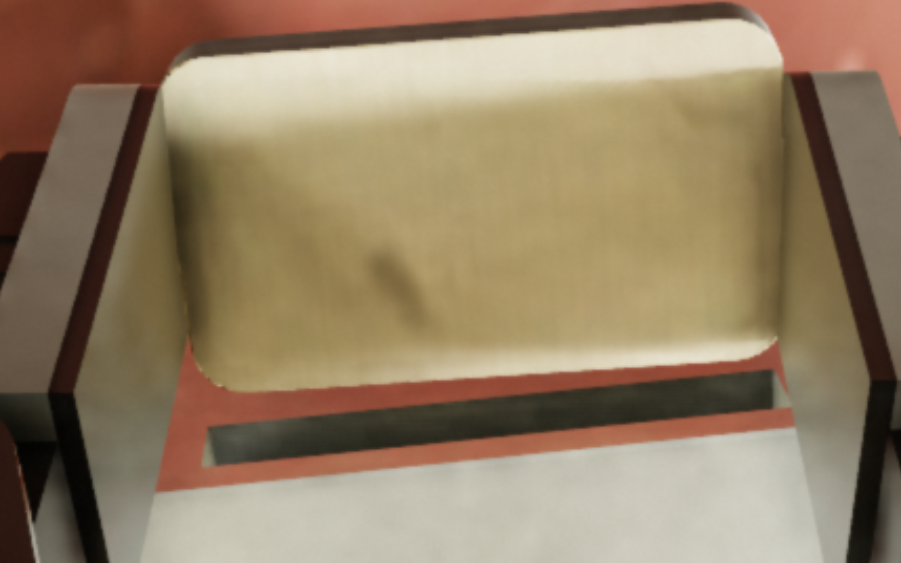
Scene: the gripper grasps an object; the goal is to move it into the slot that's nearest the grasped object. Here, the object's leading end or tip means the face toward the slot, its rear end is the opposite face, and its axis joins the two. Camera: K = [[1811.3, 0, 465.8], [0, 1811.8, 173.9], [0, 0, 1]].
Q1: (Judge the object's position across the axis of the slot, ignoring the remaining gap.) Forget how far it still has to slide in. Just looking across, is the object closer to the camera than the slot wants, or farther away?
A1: closer

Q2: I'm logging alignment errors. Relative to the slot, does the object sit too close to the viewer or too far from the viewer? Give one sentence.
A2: It sits too close to the viewer.

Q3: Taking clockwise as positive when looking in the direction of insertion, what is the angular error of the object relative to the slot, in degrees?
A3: 4°

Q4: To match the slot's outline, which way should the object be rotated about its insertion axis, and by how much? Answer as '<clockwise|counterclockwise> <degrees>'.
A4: counterclockwise 4

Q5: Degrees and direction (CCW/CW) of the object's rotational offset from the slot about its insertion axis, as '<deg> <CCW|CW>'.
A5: 4 CW
